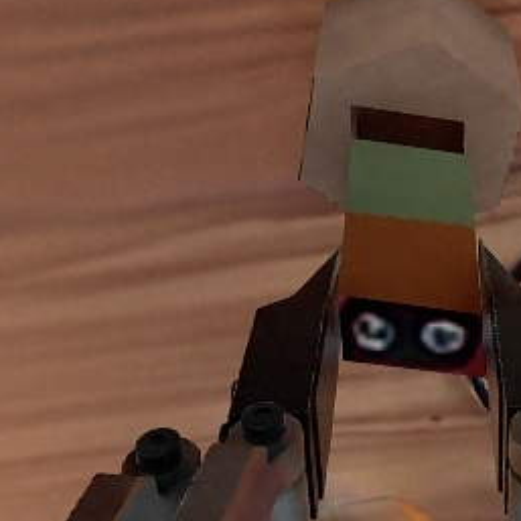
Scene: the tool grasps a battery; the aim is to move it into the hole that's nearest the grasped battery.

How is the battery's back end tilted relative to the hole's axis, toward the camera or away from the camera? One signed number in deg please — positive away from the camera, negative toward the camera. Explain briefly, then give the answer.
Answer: If it were straight, the battery would be seen about 34° from end-on
It's seen about 37° from end-on
Its back end leans 37 - 34 = 3° away from the camera, so its leading end points toward the camera
=> 3

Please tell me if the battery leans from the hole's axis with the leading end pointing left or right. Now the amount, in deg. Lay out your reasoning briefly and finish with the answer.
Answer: Leading end at (414, 176)
30 mm back along its center line: (413, 270)
If it were straight, that would be at (415, 263)
The difference has a component of 2.0 px left
At about 5.18 px/mm, that's 2.0 / 5.18 = 0.4 mm
Its back end leans asin(0.4 / 30) = 1° that way, so its leading end points right
=> Right, 1°

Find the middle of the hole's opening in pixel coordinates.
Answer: (410, 145)

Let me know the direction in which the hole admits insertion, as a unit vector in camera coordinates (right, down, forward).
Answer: [-0.05, -0.52, 0.85]

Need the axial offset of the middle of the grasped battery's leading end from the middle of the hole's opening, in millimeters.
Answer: 12.8 mm

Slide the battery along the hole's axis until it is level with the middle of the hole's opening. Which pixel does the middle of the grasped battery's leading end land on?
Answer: (413, 145)

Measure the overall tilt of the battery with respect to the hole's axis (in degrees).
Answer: 4°
